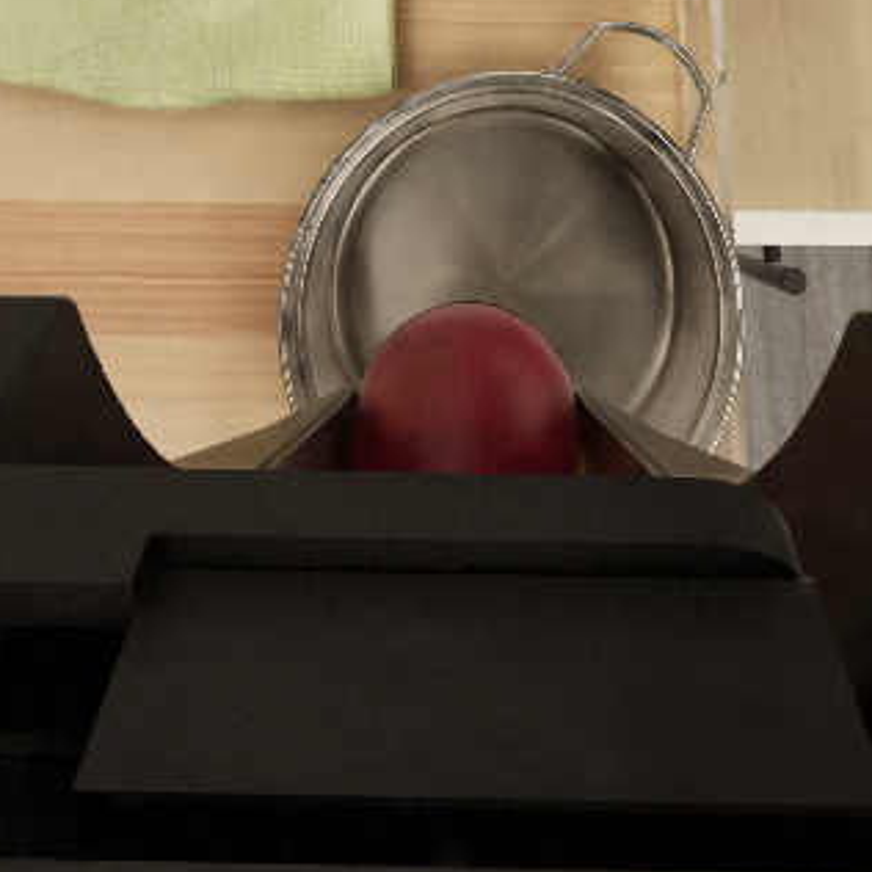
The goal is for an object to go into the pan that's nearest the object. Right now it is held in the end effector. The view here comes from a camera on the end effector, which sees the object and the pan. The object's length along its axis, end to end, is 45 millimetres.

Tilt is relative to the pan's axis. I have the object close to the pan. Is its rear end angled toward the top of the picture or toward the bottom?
Bottom
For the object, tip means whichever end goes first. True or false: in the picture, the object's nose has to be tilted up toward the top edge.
False
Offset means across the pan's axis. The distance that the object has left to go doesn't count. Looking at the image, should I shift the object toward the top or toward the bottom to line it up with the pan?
Shift it toward the top of the image.
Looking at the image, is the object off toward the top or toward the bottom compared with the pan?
It's off toward the bottom of the image.
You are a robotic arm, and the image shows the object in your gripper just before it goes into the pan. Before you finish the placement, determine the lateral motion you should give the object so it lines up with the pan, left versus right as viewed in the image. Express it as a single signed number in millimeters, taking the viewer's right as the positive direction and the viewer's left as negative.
+10 mm
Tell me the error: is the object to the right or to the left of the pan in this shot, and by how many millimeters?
To the left, 10 millimeters
